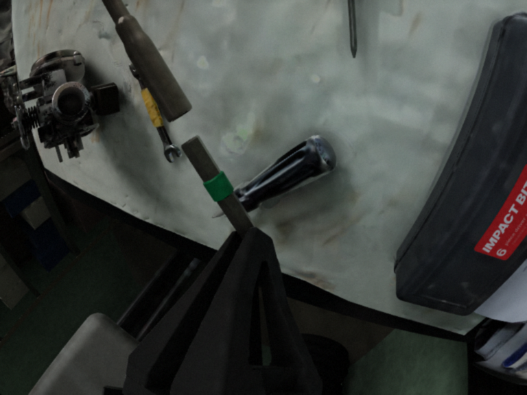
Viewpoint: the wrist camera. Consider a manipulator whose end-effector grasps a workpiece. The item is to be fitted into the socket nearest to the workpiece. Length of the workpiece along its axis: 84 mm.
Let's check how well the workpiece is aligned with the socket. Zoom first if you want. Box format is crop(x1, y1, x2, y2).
crop(110, 90, 240, 220)
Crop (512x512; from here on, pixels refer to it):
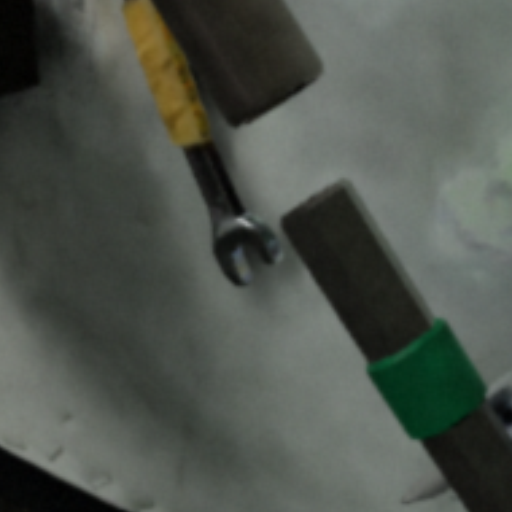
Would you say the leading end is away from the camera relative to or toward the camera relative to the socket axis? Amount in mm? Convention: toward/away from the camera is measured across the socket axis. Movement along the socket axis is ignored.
Unclear from this view: probably between 17.0 mm toward and 3.0 mm away. A closer look or another angle would help.
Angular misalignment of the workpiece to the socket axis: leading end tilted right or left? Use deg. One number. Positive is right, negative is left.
0.9
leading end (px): (311, 197)
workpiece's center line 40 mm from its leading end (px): (503, 495)
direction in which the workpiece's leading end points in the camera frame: [-0.48, -0.80, -0.36]
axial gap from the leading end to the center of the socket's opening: 10.8 mm
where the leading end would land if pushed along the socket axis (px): (257, 112)
